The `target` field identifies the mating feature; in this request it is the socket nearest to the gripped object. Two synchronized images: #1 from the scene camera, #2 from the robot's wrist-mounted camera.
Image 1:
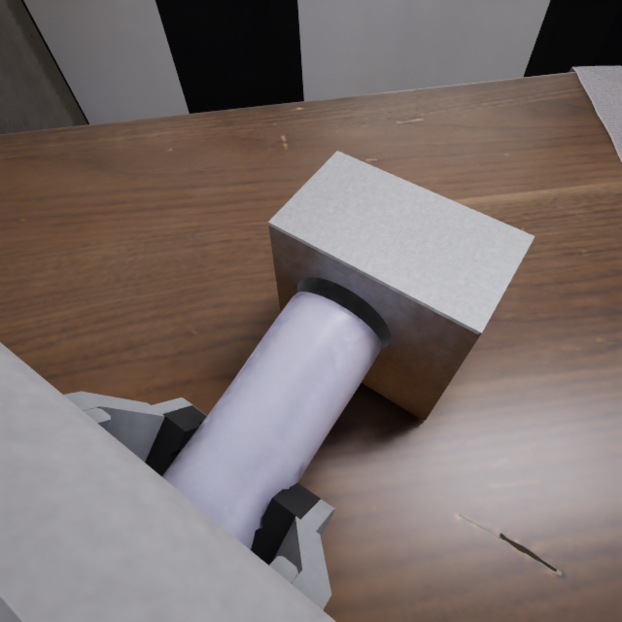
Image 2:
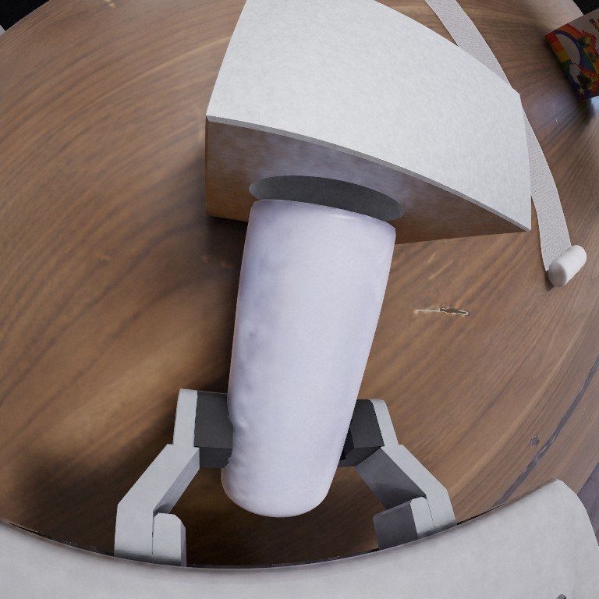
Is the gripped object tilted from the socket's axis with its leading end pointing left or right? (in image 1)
left
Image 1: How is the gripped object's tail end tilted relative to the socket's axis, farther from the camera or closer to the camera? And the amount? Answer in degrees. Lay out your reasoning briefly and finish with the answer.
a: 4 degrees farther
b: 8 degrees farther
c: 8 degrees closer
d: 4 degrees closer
If it were straight, the gripped object would be seen about 64° from end-on
It's seen about 72° from end-on
Its tail end leans 72 - 64 = 8° farther from the camera, so its leading end points closer to the camera
Answer: b
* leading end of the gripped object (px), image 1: (337, 320)
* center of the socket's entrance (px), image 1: (342, 314)
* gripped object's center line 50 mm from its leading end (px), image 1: (251, 448)
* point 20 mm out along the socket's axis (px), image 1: (309, 358)
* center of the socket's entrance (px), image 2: (327, 202)
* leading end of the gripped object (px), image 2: (326, 213)
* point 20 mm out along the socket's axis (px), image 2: (316, 285)
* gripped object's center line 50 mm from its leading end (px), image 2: (291, 402)
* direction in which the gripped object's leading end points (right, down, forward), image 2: [0.17, -0.97, -0.19]
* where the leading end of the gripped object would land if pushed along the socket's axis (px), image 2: (327, 202)
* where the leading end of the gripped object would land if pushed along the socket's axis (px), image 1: (342, 314)
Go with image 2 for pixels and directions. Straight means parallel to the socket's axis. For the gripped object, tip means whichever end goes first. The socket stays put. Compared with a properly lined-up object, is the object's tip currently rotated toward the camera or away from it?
The tip is rotated 8° toward the camera.
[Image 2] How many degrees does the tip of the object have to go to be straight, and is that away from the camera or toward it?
8°, away from the camera
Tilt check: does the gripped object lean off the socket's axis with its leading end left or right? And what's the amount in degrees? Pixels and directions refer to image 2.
right, 2 degrees
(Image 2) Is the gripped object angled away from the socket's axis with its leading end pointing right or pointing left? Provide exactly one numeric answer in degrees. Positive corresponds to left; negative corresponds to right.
-2
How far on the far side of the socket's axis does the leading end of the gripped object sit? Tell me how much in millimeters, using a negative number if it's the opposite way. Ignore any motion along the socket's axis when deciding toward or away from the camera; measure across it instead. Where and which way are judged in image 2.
0.1
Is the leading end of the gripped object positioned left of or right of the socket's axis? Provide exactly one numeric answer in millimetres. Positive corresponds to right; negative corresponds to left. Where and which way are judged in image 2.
0.0
